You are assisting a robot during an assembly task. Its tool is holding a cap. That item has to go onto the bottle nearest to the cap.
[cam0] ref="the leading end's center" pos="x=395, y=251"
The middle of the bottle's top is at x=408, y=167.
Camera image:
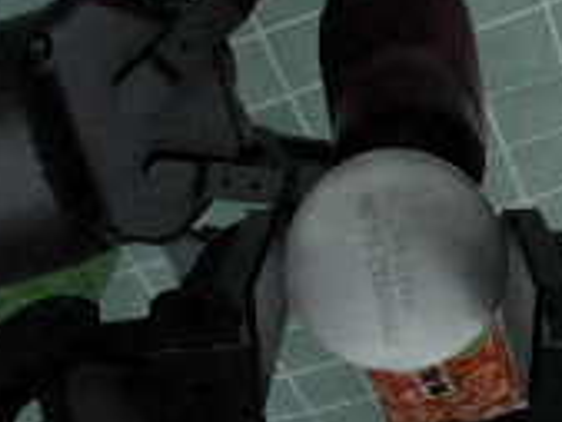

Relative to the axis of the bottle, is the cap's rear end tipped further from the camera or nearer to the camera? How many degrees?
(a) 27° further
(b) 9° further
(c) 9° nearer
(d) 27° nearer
d
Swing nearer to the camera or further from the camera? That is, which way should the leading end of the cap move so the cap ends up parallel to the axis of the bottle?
Nearer
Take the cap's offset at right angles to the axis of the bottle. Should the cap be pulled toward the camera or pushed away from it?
pulled
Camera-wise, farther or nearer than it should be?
Farther
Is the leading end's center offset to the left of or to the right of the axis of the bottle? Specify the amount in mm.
Left, 3.4 mm
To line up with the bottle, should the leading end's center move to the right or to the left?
Right
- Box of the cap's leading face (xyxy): [290, 148, 501, 350]
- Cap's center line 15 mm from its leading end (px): x=395, y=266
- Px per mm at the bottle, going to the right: 4.5
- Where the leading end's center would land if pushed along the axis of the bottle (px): x=393, y=180
